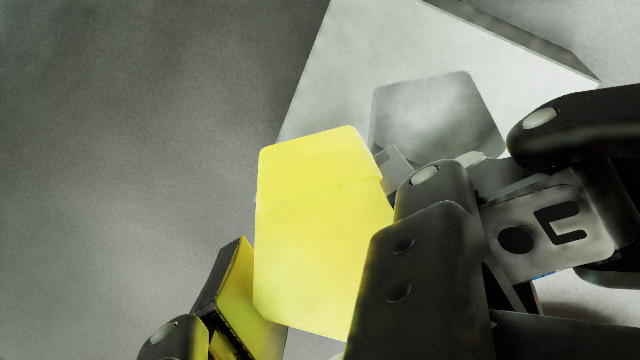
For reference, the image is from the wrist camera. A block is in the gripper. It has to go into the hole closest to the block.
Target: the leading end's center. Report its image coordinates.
(321, 194)

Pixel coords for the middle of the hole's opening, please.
(429, 137)

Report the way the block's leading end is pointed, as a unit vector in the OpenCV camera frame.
[-0.09, -0.36, 0.93]

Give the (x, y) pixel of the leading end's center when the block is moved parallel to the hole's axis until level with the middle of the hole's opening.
(340, 154)

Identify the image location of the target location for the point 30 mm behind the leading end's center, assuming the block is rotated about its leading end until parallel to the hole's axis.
(293, 252)

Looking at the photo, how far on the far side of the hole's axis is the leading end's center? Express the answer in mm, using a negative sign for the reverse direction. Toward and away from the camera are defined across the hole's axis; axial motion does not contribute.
14.1

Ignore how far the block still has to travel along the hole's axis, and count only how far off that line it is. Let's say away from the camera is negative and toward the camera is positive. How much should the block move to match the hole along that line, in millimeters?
+14.1 mm

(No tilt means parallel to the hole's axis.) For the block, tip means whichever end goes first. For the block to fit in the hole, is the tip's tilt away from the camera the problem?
Yes

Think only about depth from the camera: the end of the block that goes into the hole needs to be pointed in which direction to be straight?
Toward the camera

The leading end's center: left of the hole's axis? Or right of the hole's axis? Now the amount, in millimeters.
left, 25.5 mm

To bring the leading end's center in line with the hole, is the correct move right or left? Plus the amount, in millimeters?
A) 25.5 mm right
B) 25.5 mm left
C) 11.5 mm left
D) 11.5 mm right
A

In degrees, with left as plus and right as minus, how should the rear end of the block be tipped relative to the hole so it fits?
+16.0°

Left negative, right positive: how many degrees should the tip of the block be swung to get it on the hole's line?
16.0°
